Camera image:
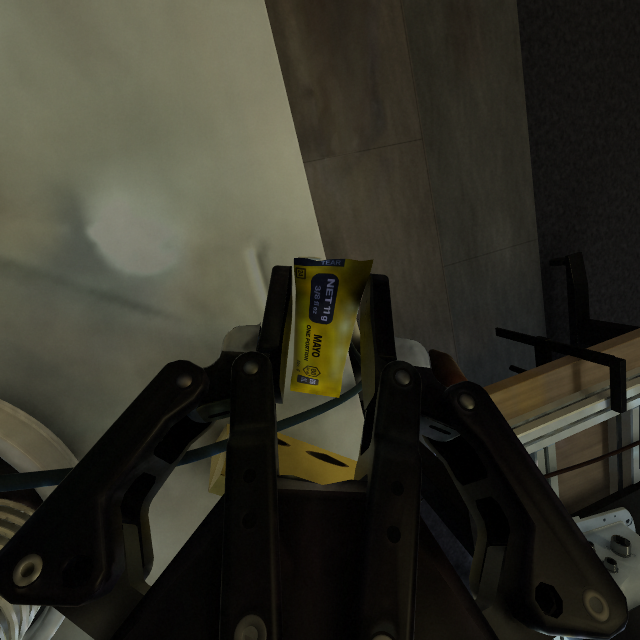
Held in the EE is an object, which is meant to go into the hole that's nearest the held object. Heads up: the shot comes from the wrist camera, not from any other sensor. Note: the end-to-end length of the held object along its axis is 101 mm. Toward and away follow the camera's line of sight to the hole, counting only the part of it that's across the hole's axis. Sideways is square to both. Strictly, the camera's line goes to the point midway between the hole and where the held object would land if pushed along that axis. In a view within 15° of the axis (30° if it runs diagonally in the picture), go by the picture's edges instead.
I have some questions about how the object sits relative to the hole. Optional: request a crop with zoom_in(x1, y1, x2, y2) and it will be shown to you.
zoom_in(130, 210, 470, 550)
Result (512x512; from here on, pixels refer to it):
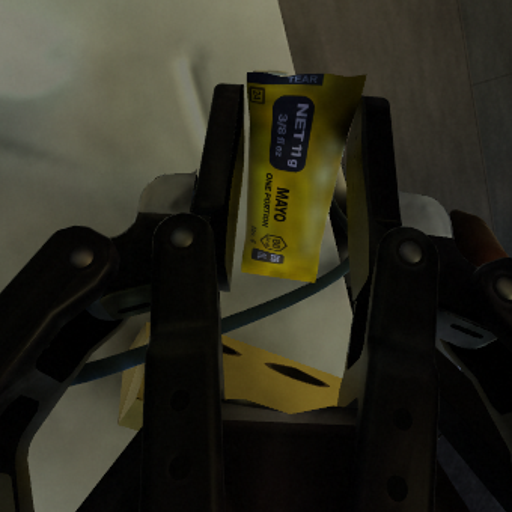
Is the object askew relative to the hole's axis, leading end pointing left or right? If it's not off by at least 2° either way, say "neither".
right
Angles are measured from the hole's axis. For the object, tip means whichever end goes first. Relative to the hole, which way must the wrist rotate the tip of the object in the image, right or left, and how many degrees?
Left, 16 degrees
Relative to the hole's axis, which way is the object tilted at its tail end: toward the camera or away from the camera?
toward
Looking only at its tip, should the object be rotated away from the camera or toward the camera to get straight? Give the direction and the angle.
Toward the camera, 19°
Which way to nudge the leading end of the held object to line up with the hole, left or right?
left
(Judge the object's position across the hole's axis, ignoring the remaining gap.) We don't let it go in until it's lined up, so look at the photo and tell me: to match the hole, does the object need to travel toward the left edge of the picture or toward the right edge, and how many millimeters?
Toward the left edge, 6 mm
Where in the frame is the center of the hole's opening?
[206, 342]
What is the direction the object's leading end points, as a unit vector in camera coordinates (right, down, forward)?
[-0.08, 0.67, 0.74]
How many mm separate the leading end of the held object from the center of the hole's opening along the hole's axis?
57 mm
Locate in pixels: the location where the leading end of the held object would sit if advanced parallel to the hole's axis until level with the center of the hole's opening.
[220, 346]
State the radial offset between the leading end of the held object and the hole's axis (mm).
7 mm
